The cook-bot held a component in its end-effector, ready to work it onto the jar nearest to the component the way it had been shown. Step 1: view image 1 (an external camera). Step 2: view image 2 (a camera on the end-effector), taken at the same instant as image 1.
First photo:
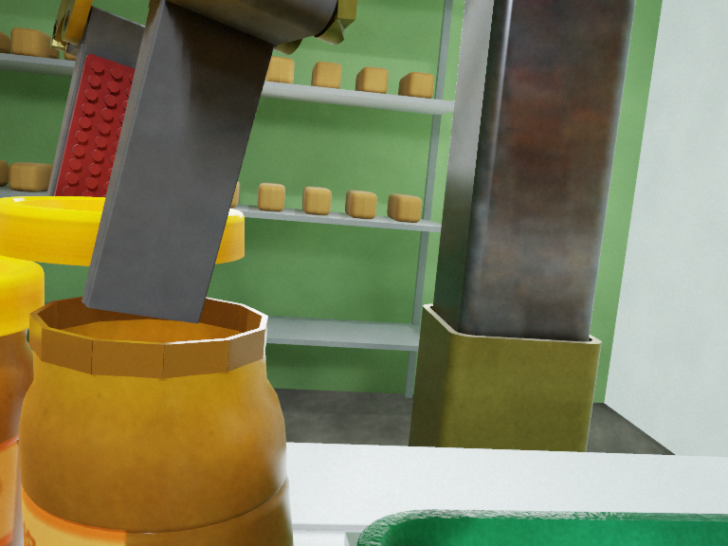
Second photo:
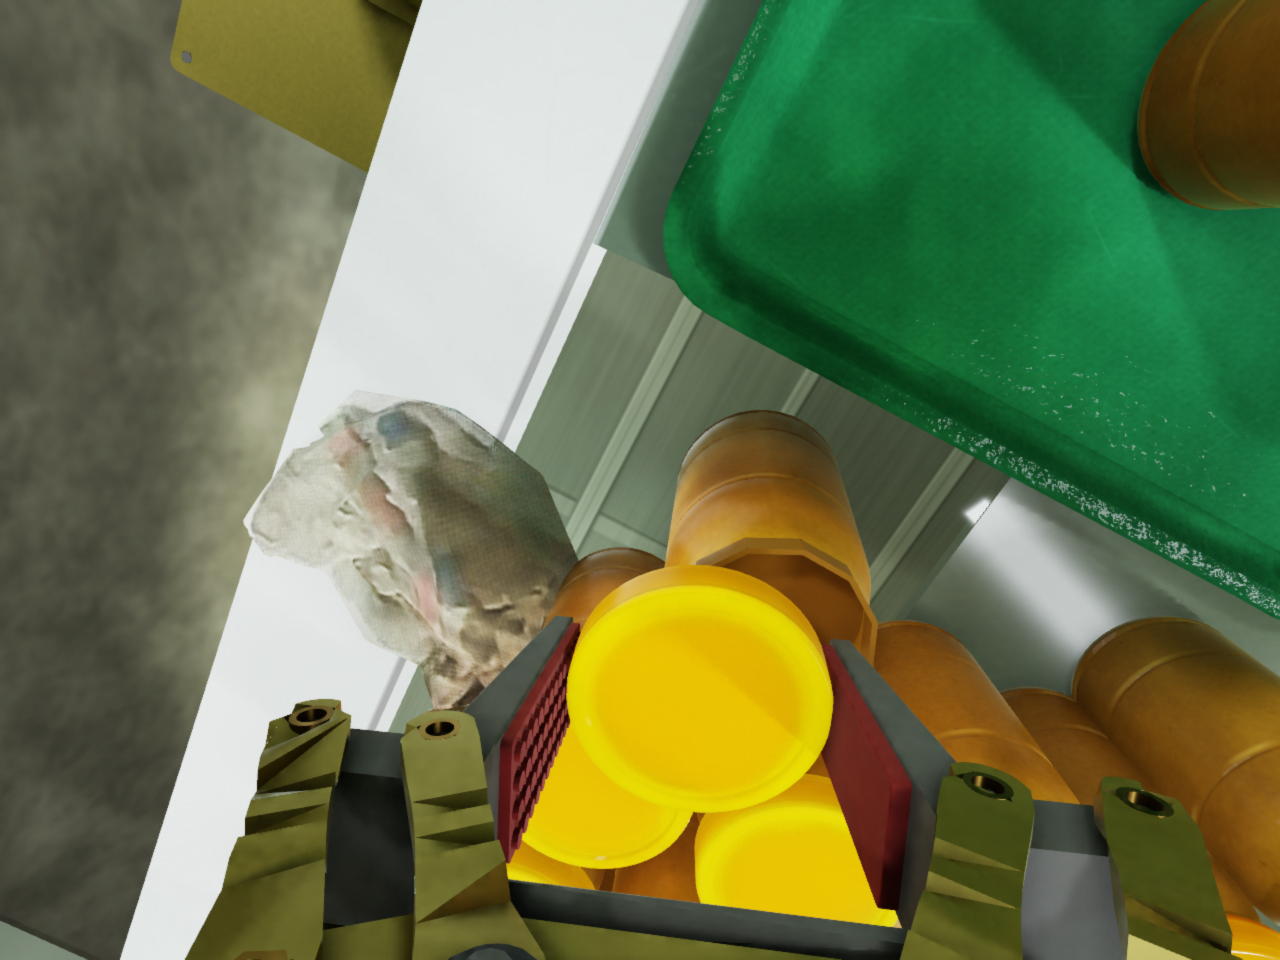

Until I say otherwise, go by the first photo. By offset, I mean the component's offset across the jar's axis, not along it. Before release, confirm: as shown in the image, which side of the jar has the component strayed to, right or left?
Left
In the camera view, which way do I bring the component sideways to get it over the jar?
To the right
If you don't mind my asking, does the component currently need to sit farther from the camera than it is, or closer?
closer
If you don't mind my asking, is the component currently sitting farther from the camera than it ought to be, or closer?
farther
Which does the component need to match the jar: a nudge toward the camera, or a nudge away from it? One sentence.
It needs a nudge toward the camera.
